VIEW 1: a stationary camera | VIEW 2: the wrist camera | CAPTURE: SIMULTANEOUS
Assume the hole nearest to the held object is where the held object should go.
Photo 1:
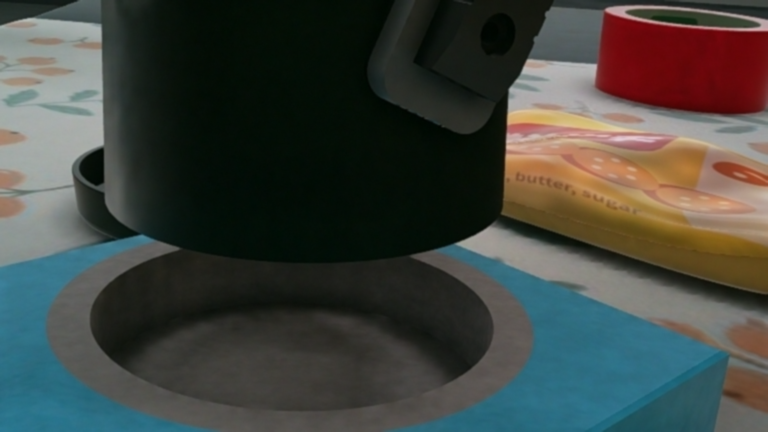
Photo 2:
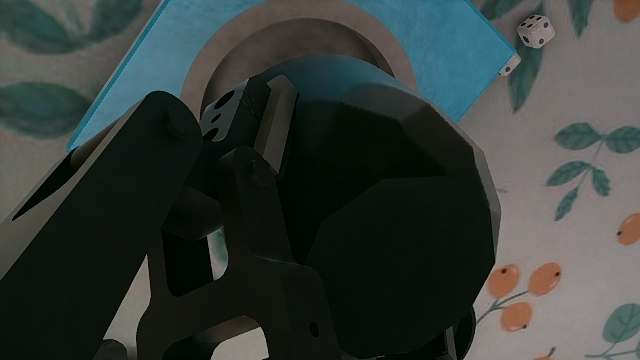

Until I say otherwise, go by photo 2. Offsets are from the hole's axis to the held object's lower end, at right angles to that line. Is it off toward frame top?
No

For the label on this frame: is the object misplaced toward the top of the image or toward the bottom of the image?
Bottom

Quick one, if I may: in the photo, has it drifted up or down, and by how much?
Down, 7.8 mm
